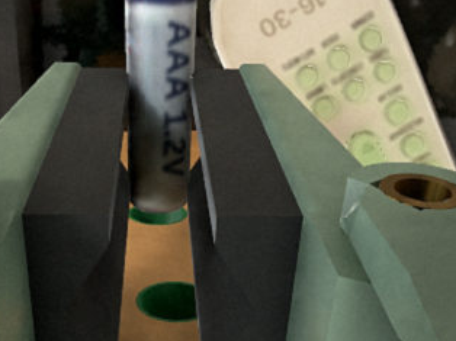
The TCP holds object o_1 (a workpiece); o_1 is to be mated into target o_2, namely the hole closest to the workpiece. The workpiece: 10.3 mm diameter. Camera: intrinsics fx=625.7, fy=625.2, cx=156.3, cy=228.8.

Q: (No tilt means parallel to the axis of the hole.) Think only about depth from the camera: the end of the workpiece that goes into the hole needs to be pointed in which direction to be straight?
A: Toward the camera
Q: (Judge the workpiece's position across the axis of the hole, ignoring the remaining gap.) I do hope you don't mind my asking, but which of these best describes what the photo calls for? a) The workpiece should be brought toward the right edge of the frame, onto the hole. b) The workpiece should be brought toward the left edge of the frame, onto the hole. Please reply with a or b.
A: a
